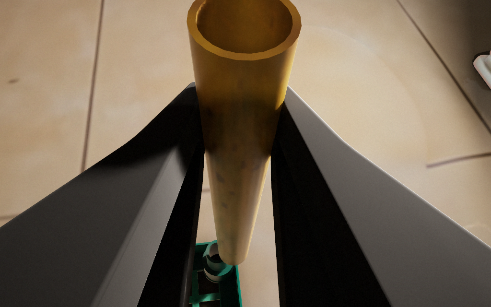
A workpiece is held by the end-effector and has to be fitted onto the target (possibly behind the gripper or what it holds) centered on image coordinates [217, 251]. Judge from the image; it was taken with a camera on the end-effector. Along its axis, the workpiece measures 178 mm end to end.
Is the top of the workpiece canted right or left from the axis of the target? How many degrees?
0°
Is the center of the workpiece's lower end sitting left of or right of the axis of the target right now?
Right
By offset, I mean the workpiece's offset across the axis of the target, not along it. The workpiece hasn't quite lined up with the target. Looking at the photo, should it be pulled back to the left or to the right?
It should be pulled back to the left.
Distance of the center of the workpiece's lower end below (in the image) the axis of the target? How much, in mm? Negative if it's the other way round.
+0.3
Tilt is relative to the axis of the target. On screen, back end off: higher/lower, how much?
Lower, 3°
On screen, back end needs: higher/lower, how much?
Higher, 3°
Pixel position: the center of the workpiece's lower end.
(233, 250)
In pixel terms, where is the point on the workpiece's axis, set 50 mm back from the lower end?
(234, 228)
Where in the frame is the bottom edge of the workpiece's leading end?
(233, 265)
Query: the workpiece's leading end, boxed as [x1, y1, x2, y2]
[218, 235, 248, 265]
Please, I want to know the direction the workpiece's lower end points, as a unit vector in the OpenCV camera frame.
[-0.04, 0.49, 0.87]
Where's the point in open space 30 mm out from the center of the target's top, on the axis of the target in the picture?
(216, 237)
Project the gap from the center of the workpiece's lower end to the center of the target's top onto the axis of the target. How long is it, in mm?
Unclear from nearly end-on: probably 0 to 19 mm. A look from the side would help.
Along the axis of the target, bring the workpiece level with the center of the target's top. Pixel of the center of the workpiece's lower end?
(233, 251)
